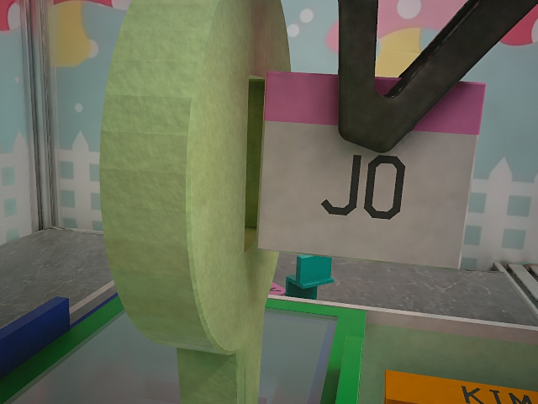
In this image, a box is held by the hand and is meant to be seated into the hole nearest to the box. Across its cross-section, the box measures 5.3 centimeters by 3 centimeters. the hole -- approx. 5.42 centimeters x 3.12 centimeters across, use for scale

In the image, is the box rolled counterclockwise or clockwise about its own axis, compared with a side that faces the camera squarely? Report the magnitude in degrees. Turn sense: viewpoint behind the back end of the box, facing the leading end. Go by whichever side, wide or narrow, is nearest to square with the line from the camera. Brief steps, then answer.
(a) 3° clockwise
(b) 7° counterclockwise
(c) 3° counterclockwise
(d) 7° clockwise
Across its leading end, its midline runs from (263, 237) to (272, 73)
Square to the camera, that would run from (261, 239) to (274, 74)
So it's rolled about 7° counterclockwise
Final answer: b

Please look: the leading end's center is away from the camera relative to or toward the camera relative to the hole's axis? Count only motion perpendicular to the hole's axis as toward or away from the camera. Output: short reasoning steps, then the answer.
Leading end at (267, 158), hole at (258, 161)
Gap along the axis ≈ 3.7 mm
Pushed straight in, it lands at (256, 157)
Its miss has a component of 2.4 px toward the camera
Scale that way ≈ 0.73 px/mm
Offset = 2.4 / 0.73 = 3.3 mm
Final answer: Toward

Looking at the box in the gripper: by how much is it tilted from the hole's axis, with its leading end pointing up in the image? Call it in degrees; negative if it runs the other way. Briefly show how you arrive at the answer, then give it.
Leading end at (267, 158)
50 mm back along its center line: (427, 170)
If it were straight, that would be at (429, 168)
The difference has a component of 2.5 px down in the image
At about 3.29 px/mm, that's 2.5 / 3.29 = 0.8 mm
Its back end leans asin(0.8 / 50) = 1° that way, so its leading end points up in the image
Final answer: +1

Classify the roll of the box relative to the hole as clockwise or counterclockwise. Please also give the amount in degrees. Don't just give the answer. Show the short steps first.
Across its leading end, its midline runs from (263, 237) to (272, 73)
Matched to the hole, that would run from (263, 237) to (272, 73)
So it's rolled about 0°
Final answer: 0°

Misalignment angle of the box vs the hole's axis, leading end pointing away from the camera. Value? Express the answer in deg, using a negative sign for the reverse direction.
-4

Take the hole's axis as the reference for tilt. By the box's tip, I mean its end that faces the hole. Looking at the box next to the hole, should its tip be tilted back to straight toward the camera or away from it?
Its tip should be tilted back away from the camera.

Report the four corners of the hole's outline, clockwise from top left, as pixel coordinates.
(248, 74), (272, 79), (266, 229), (243, 253)

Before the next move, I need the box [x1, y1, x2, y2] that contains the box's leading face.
[255, 70, 279, 250]

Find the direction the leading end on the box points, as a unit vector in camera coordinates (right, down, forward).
[-0.99, -0.09, 0.13]
